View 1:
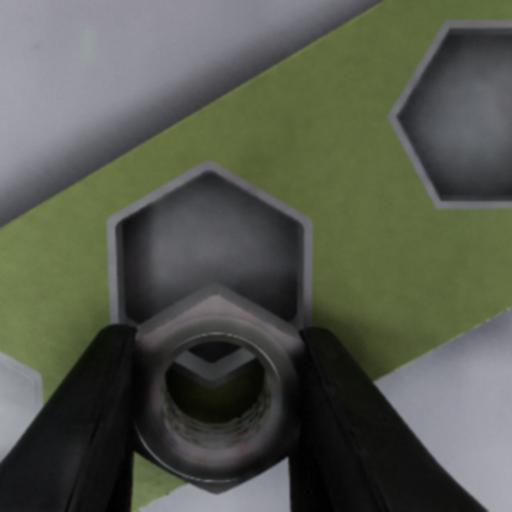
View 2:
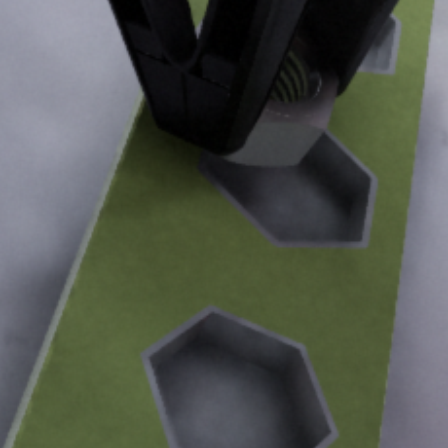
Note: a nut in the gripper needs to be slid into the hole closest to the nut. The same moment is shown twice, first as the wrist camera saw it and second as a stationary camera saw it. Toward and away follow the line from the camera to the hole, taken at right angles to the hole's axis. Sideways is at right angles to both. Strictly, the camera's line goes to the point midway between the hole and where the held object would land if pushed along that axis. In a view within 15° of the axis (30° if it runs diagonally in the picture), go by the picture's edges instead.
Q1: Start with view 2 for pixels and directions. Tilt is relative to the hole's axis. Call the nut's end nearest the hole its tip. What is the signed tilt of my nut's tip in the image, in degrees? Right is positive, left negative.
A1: -4°
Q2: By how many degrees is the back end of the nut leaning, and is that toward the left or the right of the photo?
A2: 4°, toward the right.
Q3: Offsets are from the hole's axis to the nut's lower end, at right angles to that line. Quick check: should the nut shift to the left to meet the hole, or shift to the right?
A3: It should shift to the right.
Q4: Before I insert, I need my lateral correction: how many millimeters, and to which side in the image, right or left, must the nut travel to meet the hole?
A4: 13 mm, right
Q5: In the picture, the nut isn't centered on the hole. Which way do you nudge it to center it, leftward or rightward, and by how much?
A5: Rightward, 13 mm
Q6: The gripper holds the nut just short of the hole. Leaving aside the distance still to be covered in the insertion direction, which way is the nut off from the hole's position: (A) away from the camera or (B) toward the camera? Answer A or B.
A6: A
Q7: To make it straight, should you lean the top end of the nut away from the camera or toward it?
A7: away
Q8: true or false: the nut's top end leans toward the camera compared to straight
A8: true
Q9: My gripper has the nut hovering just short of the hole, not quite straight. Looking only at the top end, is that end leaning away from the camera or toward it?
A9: Toward the camera.
